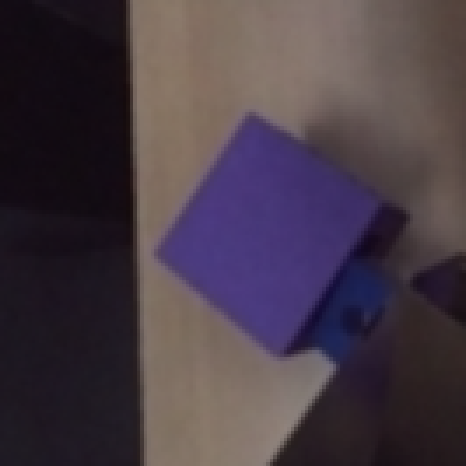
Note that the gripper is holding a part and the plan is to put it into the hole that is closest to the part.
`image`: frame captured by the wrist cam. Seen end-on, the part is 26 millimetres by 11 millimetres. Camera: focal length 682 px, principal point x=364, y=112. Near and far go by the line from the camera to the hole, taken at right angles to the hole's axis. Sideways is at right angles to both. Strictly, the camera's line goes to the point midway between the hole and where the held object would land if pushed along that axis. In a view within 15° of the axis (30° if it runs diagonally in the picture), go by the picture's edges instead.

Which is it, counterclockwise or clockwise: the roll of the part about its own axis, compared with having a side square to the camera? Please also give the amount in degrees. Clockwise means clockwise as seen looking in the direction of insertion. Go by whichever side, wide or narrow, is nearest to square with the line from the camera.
Counterclockwise, 26 degrees

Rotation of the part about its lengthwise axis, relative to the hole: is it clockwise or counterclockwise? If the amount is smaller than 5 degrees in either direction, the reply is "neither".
Counterclockwise

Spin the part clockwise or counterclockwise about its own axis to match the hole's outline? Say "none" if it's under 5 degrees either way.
Clockwise

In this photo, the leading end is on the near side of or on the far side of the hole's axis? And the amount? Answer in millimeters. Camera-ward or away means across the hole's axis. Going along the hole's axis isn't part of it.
Hard to tell from this view: somewhere between 10.0 mm to the near side and 7.0 mm to the far side. A closer look or another angle would help.
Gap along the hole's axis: 2.0 mm

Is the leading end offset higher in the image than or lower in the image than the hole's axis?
Lower

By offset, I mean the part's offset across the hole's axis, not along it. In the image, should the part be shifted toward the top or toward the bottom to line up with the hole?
Toward the top

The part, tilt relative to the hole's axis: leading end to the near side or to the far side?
Far side

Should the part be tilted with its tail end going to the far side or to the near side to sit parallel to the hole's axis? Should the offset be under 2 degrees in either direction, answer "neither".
Far side
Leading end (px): x=342, y=298
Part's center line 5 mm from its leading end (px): x=355, y=309
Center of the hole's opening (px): x=344, y=282
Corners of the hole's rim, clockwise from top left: x=368, y=232, x=382, y=236, x=322, y=328, x=303, y=332

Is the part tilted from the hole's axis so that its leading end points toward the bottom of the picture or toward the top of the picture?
Up

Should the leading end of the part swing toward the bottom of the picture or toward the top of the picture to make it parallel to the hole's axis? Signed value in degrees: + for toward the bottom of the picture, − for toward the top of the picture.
3
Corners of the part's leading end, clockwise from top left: x=351, y=257, x=375, y=256, x=334, y=336, x=308, y=341
